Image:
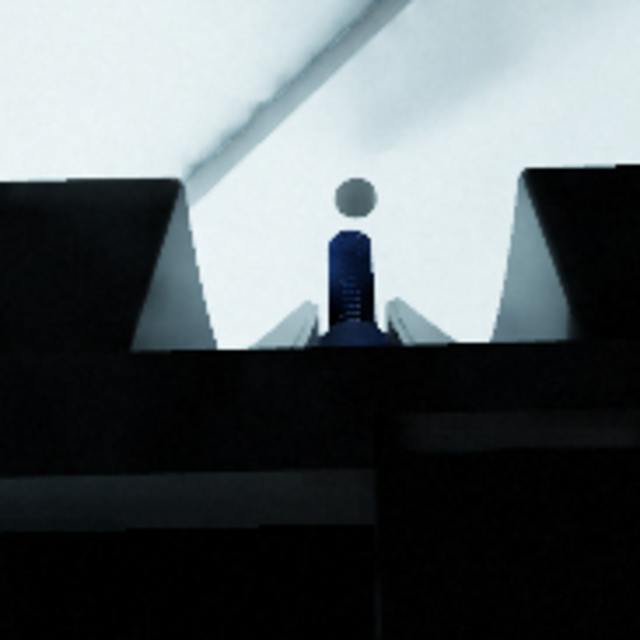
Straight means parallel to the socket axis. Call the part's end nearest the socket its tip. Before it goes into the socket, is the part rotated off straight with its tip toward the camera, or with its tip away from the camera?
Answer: It's rotated with its tip toward the camera.
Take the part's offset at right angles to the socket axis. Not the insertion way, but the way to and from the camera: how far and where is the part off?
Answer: 3.6 mm too close to the camera
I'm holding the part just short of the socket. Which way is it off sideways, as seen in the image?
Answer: Left.
